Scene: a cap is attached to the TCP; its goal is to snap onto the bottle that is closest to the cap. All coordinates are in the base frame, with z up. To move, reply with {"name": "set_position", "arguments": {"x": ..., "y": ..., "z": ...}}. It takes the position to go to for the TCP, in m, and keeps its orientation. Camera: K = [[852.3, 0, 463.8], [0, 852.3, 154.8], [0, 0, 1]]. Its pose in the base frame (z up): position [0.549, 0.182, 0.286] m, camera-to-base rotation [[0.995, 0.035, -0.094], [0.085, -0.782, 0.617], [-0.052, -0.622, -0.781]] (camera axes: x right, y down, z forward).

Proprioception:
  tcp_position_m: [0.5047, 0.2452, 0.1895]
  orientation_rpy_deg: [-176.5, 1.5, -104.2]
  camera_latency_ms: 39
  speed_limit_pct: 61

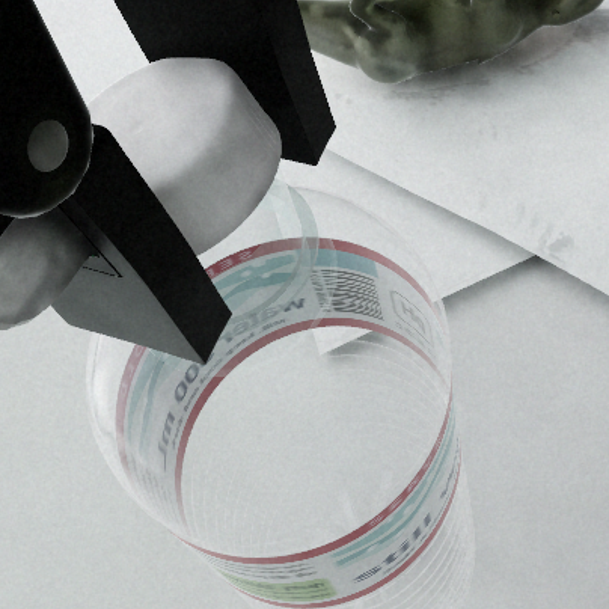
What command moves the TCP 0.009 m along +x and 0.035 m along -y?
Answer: {"name": "set_position", "arguments": {"x": 0.5137, "y": 0.2102, "z": 0.1895}}
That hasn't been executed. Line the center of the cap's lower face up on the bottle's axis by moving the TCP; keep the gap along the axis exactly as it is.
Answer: {"name": "set_position", "arguments": {"x": 0.5049, "y": 0.2451, "z": 0.1895}}
